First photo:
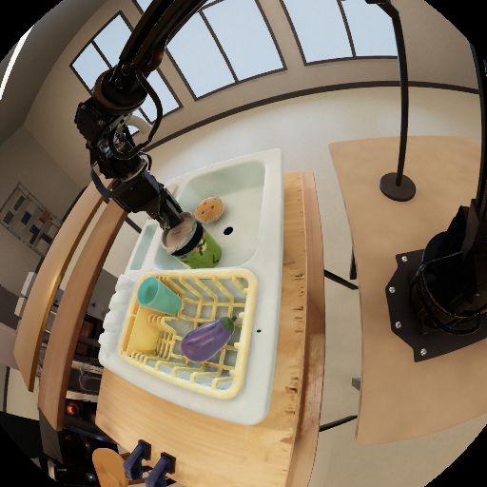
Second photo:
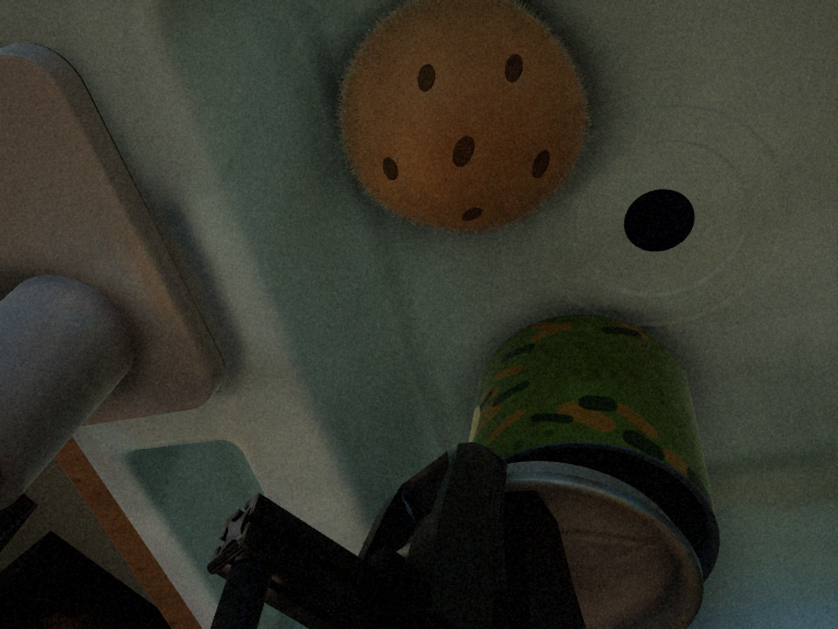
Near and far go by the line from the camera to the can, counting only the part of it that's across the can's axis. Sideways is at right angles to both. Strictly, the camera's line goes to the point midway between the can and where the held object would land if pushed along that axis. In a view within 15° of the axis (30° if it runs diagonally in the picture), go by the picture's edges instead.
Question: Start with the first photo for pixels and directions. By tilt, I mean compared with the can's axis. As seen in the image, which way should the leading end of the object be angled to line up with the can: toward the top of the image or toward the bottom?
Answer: bottom
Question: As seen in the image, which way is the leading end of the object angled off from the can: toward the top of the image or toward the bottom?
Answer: top
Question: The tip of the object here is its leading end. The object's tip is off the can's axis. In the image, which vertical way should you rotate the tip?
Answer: Down
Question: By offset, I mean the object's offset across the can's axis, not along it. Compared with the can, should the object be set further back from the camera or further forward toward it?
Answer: Further forward
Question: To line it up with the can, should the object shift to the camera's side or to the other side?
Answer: the camera's side
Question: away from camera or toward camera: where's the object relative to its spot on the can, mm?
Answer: away from camera, 7.2 mm
